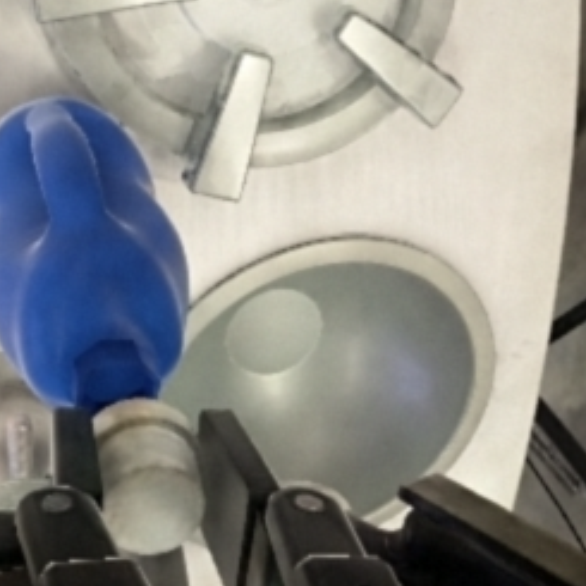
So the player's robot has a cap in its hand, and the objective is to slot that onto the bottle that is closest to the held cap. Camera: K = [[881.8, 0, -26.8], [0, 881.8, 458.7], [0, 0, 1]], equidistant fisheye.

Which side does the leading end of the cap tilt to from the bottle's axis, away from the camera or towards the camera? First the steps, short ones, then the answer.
Leading end at [137, 453]
20 mm back along its center line: [150, 501]
If it were straight, that would be at [156, 522]
The difference has a component of 19.1 px towards the camera
At about 3.74 px/mm, that's 19.1 / 3.74 = 5.1 mm
Its rear end leans asin(5.1 / 20) = 15° that way, so its leading end points away from the camera
So: away
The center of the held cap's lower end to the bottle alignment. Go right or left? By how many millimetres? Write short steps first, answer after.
Leading end at [137, 453], bottle at [118, 395]
Gap along the axis ≈ 19.5 mm
Pushed straight on, it lands at [120, 395]
Its miss has a component of 2.1 px right
Scale that way ≈ 4.53 px/mm
Offset = 2.1 / 4.53 = 0.5 mm
So: 0.5 mm left
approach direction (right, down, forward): [-0.04, -0.65, 0.76]
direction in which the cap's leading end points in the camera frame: [0.04, -0.45, 0.89]
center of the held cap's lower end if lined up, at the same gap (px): [134, 452]
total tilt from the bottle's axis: 15 deg
